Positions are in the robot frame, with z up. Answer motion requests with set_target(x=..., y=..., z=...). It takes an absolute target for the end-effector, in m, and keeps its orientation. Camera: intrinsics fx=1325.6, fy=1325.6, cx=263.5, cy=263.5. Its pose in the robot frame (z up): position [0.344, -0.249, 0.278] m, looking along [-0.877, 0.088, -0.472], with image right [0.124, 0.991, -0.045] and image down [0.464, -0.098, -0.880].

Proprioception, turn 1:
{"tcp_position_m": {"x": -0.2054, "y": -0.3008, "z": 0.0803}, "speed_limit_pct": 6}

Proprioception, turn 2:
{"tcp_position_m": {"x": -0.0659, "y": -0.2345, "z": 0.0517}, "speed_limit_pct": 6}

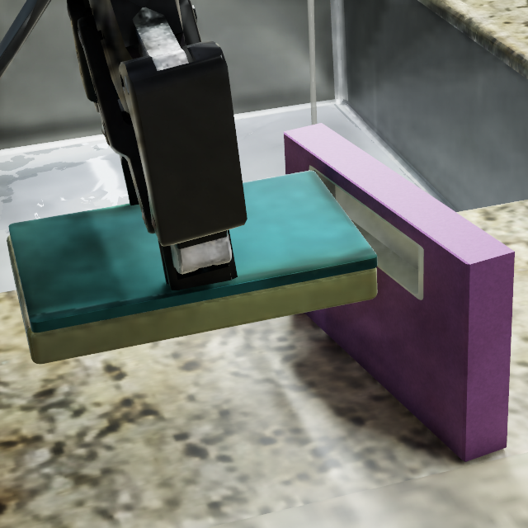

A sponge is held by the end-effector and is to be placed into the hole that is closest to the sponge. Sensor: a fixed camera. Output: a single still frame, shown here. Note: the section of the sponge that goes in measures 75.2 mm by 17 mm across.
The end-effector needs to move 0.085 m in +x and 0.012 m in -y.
set_target(x=0.0191, y=-0.2465, z=0.0517)
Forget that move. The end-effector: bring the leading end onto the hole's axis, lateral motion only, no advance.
set_target(x=-0.0704, y=-0.2360, z=0.0476)
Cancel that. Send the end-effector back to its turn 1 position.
set_target(x=-0.2054, y=-0.3008, z=0.0803)
